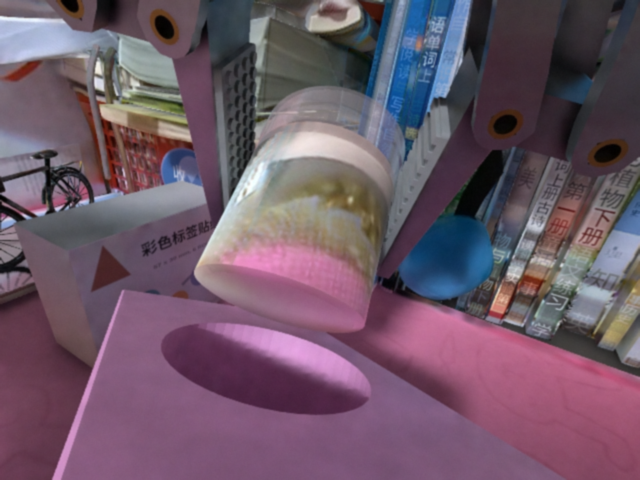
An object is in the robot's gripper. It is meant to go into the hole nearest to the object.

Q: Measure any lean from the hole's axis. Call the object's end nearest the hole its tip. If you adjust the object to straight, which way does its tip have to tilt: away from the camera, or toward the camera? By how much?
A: Away from the camera, 21 degrees
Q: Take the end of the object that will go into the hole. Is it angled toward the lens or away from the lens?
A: Toward the lens
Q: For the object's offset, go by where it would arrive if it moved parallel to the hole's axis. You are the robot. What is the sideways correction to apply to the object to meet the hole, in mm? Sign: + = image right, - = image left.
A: +1.5 mm
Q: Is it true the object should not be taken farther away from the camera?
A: Yes
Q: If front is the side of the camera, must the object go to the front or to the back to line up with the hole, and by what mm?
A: To the front, 8.6 mm.
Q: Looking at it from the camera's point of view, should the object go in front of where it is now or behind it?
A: front
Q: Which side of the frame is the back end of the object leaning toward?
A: Right
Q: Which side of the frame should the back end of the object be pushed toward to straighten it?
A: Left
